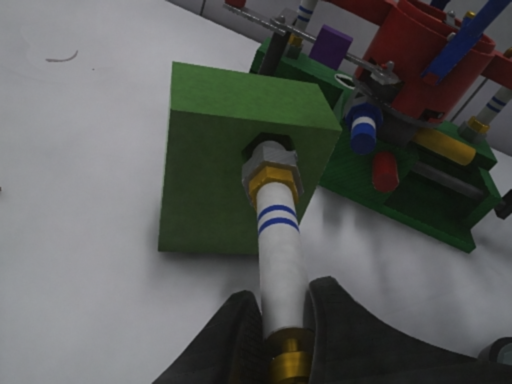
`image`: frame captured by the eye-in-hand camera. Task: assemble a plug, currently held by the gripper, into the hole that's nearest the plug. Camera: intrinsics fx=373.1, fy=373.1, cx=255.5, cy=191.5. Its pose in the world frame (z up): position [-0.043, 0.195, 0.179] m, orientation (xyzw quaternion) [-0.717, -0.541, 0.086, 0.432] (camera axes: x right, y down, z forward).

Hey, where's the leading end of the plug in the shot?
(269, 154)
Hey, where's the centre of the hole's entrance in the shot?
(268, 154)
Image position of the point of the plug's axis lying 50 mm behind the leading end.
(277, 221)
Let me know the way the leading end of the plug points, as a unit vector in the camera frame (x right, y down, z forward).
[-0.02, -0.54, 0.84]
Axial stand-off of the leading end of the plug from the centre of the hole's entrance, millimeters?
8 mm
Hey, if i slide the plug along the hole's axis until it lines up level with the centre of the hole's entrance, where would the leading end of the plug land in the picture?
(266, 143)
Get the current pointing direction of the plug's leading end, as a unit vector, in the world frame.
[-0.88, 0.45, -0.14]
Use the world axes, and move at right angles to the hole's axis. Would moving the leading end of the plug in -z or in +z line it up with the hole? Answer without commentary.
-z
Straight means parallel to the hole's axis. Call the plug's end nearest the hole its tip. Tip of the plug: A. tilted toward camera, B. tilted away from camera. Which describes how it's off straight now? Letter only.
B
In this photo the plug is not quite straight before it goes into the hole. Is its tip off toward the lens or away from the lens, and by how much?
Away from the lens, 12°
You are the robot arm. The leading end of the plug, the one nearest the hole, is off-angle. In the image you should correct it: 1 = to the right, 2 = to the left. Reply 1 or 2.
2
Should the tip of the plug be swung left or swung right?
It should be swung left.
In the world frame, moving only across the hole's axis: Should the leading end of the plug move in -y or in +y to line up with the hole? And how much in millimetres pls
+y, 3 mm
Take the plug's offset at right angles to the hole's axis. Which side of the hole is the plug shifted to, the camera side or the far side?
The camera side, 7 mm.
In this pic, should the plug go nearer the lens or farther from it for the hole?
Farther
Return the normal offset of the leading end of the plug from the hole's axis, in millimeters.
7 mm
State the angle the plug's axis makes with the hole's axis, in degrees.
13°
